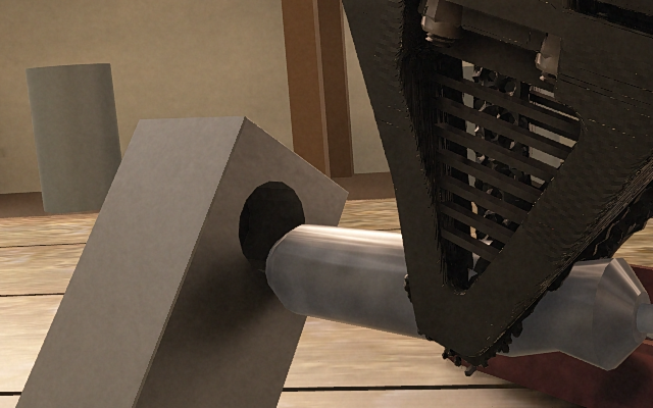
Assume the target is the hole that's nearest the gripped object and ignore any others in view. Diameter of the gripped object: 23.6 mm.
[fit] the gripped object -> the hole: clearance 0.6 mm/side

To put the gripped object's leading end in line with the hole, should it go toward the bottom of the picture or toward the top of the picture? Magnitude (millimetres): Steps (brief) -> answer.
Leading end at (284, 265), hole at (273, 226)
Gap along the axis ≈ 3.0 mm
Pushed straight in, it lands at (276, 264)
Its miss has a component of 37.0 px toward the bottom of the picture
Scale that way ≈ 3.68 px/mm
Offset = 37.0 / 3.68 = 10.1 mm
=> up, 10.1 mm
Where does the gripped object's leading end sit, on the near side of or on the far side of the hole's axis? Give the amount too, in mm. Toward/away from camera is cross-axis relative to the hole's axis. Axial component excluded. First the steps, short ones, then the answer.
Leading end at (284, 265), hole at (273, 226)
Gap along the axis ≈ 3.0 mm
Pushed straight in, it lands at (276, 264)
Its miss has a component of 8.2 px to the far side
Scale that way ≈ 2.62 px/mm
Offset = 8.2 / 2.62 = 3.1 mm
=> far side, 3.1 mm
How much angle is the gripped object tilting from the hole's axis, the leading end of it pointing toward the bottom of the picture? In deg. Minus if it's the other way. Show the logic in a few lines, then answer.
Leading end at (284, 265)
50 mm back along its center line: (440, 288)
If it were straight, that would be at (439, 289)
The difference has a component of 1.7 px toward the top of the picture
At about 4.41 px/mm, that's 1.7 / 4.41 = 0.4 mm
Its back end leans asin(0.4 / 50) = 0° that way
=> 0
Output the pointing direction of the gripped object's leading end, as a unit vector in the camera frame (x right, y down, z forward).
[-0.75, -0.05, 0.66]
